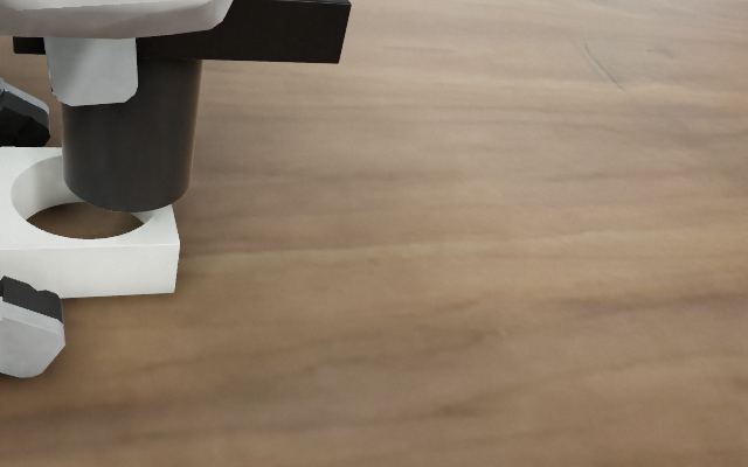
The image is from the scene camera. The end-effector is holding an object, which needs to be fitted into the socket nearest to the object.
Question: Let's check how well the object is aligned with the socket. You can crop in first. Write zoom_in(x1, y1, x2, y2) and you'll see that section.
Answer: zoom_in(0, 30, 360, 390)
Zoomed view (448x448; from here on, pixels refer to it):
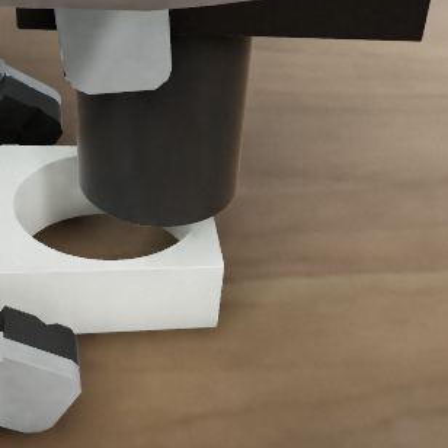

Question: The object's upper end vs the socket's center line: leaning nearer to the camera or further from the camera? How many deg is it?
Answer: 0.6° nearer
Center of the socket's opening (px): [108, 203]
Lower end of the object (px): [159, 180]
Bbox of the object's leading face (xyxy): [77, 136, 237, 228]
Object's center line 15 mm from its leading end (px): [161, 126]
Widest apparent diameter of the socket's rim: 185 px
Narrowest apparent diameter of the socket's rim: 105 px
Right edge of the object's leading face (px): [237, 184]
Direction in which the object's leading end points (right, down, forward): [-0.22, 0.76, 0.61]
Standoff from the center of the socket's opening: 8 mm
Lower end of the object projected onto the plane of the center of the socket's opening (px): [157, 205]
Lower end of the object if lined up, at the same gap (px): [109, 177]
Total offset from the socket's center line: 11 mm
